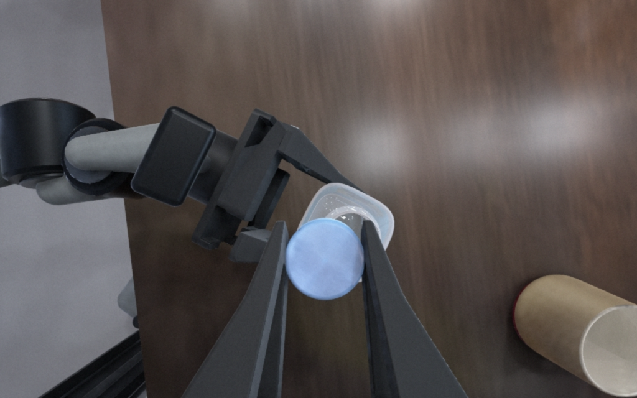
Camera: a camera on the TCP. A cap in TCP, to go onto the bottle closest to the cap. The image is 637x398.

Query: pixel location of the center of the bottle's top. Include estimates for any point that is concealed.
(352, 240)

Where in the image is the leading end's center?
(325, 253)

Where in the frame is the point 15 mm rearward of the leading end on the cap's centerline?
(324, 260)

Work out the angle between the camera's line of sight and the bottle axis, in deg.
8°

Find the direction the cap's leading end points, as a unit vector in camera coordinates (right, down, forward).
[0.03, 0.02, 1.00]

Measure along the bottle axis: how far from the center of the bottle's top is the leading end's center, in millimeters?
Unclear when looking along the axis: about 0 to 15 mm. A side view would help.

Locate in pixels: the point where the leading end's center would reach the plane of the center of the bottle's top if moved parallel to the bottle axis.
(324, 249)

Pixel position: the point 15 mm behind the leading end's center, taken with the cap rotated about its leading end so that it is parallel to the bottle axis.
(325, 260)

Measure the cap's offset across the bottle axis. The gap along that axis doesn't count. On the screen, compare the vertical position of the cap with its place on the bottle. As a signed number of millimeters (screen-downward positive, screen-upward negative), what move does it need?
-4.3 mm
